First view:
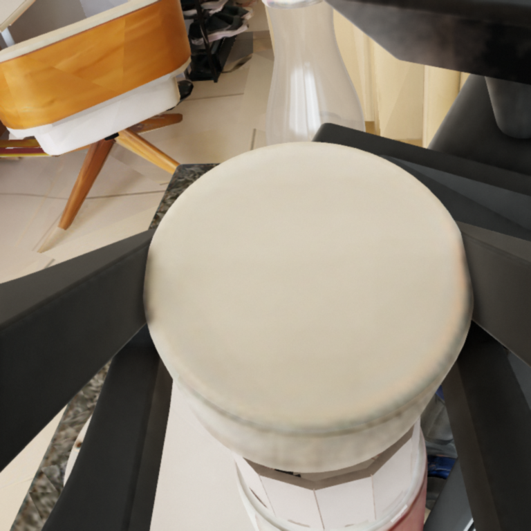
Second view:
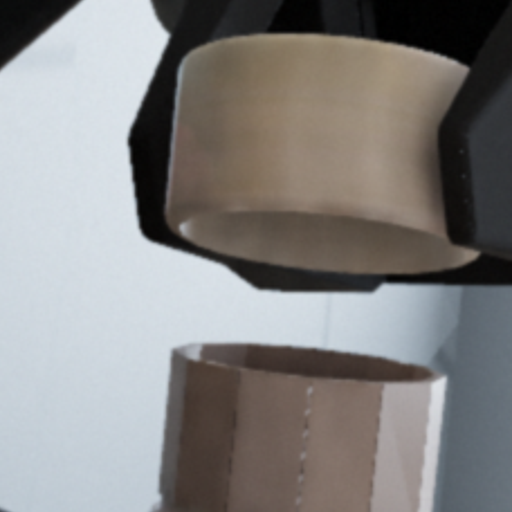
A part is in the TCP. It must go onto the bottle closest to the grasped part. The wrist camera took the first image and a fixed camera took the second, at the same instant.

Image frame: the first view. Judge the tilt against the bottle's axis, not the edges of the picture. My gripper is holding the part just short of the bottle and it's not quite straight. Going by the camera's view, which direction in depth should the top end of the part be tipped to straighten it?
Away from the camera
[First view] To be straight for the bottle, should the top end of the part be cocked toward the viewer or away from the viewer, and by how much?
Away from the viewer, 14°
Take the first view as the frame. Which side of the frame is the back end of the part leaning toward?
Right
